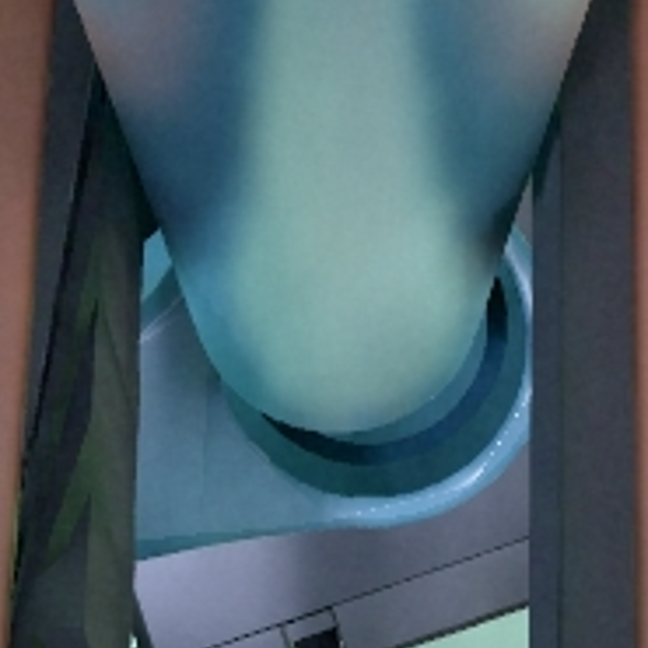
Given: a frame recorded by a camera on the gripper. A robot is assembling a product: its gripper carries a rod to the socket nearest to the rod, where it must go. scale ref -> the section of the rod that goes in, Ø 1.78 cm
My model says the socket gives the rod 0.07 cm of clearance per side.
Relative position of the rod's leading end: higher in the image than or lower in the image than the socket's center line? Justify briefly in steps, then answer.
Leading end at (337, 291), socket at (371, 342)
Gap along the axis ≈ 6.2 mm
Pushed straight in, it lands at (338, 286)
Its miss has a component of 55.9 px toward the top of the picture
Scale that way ≈ 15.99 px/mm
Offset = 55.9 / 15.99 = 3.5 mm
=> Higher
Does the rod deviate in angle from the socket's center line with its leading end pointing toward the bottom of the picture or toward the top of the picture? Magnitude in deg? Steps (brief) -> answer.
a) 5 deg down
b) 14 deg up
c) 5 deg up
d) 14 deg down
Leading end at (337, 291)
50 mm back along its center line: (335, 77)
If it were straight, that would be at (336, 346)
The difference has a component of 268.9 px toward the top of the picture
At about 22.73 px/mm, that's 268.9 / 22.73 = 11.8 mm
Its rear end leans asin(11.8 / 50) = 14° that way, so its leading end points toward the bottom of the picture
=> d
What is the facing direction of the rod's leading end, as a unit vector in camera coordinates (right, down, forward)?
[-0.04, 0.27, 0.96]
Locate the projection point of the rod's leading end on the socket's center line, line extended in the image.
(372, 348)
